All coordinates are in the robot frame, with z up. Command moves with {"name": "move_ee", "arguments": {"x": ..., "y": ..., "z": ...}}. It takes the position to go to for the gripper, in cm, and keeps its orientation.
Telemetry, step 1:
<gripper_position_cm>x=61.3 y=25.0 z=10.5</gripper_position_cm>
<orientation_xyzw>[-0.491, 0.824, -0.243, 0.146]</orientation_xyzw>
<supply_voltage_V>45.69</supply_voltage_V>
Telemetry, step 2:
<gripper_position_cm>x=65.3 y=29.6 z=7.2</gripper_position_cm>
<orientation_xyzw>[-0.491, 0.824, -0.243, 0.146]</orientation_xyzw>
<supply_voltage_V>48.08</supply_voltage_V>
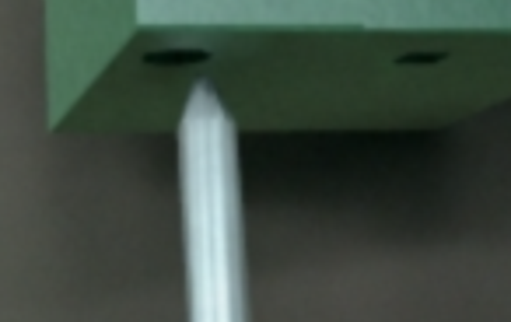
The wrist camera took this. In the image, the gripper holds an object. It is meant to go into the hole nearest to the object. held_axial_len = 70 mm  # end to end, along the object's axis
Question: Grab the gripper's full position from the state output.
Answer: x=65.3 y=29.6 z=7.2
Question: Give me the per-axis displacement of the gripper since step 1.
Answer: x=4.0 y=4.6 z=-3.3
